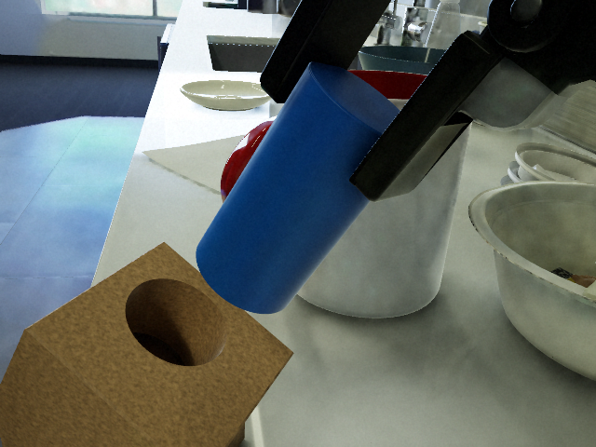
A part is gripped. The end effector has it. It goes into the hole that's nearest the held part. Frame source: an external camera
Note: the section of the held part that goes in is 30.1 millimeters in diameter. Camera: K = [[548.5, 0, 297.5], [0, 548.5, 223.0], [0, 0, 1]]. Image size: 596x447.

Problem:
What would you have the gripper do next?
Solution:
Move the part 7.8 mm to the left and 4.3 mm toward the viewer. Then push it straight in.
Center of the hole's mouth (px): (178, 319)
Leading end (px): (245, 271)
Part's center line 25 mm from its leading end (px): (291, 207)
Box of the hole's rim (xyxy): [125, 278, 226, 366]
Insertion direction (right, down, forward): [-0.51, 0.69, 0.51]
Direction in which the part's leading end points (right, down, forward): [-0.52, 0.70, 0.49]
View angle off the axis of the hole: 44 degrees
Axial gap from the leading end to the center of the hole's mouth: 25.1 mm
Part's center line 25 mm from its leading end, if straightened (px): (290, 208)
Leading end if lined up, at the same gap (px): (215, 263)
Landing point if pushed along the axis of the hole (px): (206, 325)
